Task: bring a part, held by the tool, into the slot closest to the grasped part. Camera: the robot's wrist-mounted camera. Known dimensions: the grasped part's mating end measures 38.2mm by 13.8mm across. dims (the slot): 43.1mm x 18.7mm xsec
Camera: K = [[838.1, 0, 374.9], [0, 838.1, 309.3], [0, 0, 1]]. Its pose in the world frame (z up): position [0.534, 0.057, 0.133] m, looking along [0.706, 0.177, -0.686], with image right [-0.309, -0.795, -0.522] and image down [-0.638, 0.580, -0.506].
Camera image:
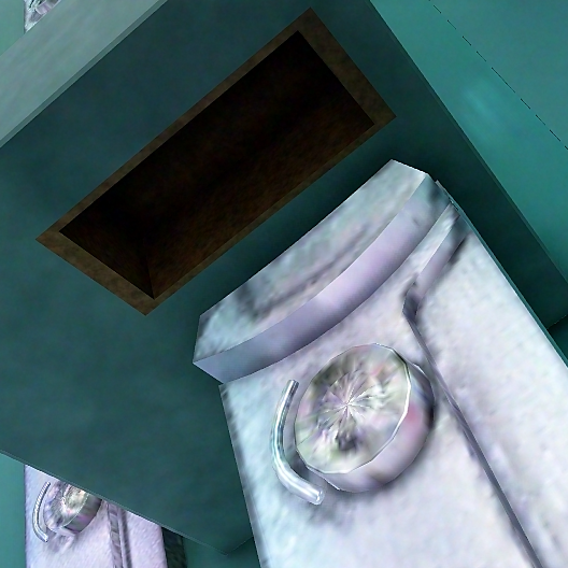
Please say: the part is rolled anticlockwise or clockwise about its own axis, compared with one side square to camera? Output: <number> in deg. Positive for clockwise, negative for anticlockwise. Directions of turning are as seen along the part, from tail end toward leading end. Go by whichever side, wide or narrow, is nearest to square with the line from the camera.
-19
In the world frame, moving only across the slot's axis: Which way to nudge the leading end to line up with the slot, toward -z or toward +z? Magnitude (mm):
+z, 10.6 mm
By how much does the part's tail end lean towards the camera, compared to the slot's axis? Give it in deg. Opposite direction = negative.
2
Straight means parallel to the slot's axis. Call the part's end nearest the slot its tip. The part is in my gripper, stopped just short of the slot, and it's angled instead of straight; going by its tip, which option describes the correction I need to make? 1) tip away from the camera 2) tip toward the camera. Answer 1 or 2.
2
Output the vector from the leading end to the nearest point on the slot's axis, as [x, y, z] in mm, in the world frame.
[0.0, 5.4, 10.6]
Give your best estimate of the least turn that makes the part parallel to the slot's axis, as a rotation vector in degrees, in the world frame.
[0, -2, 0]
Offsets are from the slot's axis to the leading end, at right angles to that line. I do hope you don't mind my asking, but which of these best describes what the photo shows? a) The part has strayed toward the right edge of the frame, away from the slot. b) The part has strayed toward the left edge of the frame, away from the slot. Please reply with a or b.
a
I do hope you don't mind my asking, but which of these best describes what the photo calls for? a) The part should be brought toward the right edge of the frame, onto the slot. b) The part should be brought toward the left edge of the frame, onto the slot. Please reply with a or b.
b
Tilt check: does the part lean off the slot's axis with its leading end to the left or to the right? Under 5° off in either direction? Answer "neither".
neither
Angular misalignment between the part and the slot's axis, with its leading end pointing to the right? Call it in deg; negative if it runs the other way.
0
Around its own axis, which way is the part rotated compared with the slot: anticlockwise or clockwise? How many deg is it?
anticlockwise, 1°
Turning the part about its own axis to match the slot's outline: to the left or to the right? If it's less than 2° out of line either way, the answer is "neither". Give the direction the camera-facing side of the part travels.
neither
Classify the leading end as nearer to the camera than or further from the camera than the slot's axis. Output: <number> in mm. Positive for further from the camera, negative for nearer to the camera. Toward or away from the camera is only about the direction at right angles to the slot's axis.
8.0
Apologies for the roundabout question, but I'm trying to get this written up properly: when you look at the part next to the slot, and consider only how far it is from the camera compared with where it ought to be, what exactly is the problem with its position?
It's too far from the camera
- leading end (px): (324, 268)
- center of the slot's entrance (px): (219, 176)
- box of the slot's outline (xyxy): [58, 30, 374, 299]
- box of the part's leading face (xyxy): [202, 163, 458, 374]
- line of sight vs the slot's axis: 33°
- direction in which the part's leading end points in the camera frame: [-0.30, -0.62, 0.73]
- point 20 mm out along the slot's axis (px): (248, 260)
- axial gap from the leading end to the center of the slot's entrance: 17.3 mm
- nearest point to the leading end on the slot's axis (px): (244, 248)
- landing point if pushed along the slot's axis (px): (293, 198)
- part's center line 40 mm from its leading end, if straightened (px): (429, 506)
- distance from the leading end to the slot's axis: 11.9 mm
